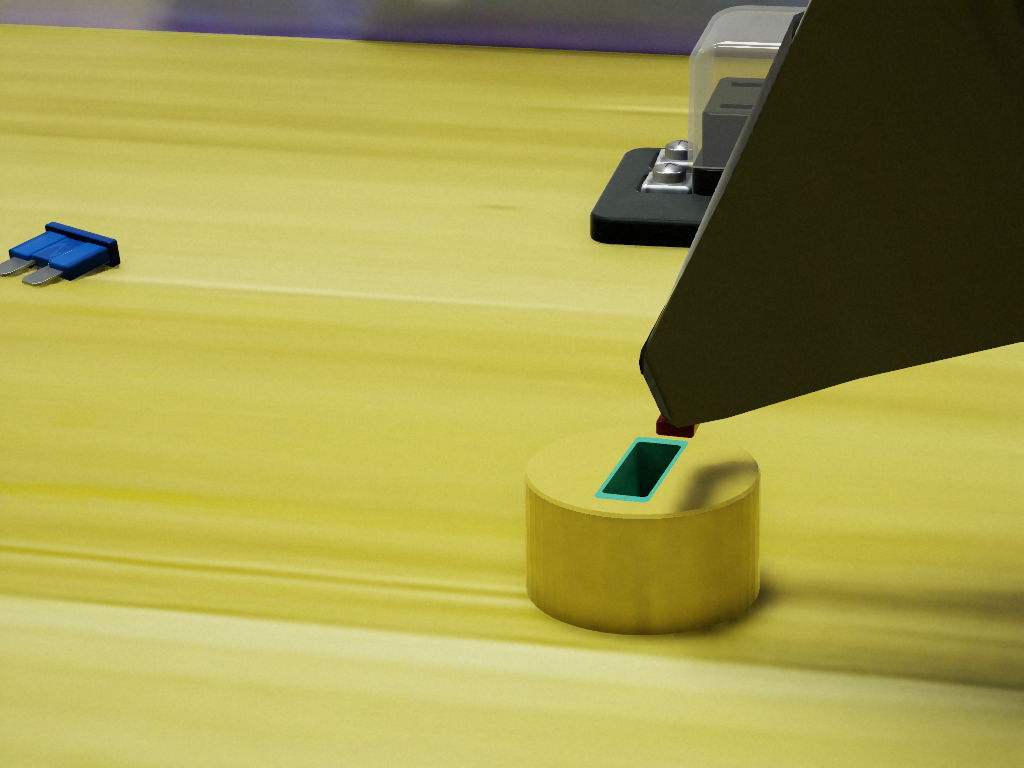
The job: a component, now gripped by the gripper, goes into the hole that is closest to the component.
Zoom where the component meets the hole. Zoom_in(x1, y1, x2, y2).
zoom_in(560, 320, 850, 610)
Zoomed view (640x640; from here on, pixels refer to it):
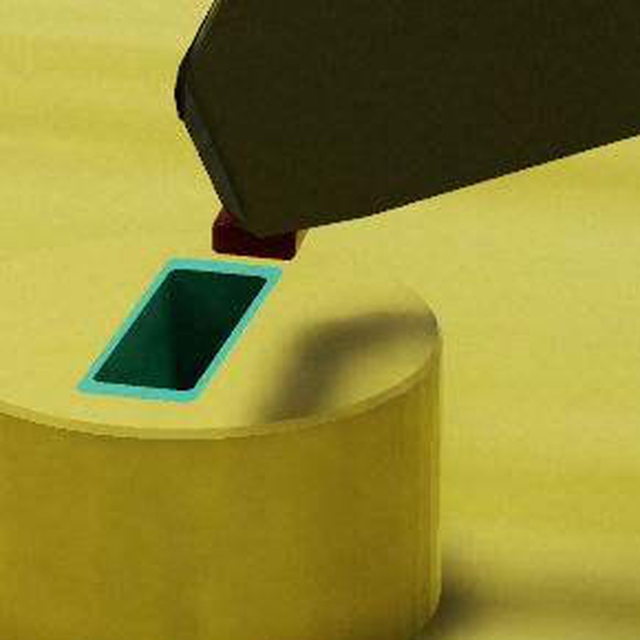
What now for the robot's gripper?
Roll the component 3° clockwise, as seen from its top. Move the component 6 mm left and 8 mm to the far side. Then push it straight in.
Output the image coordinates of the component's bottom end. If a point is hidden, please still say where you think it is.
(279, 206)
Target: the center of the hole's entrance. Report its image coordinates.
(181, 328)
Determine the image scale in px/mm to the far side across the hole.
5.7
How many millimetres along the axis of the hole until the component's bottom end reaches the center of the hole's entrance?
12 mm
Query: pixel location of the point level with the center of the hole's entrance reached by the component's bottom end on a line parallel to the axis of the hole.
(279, 373)
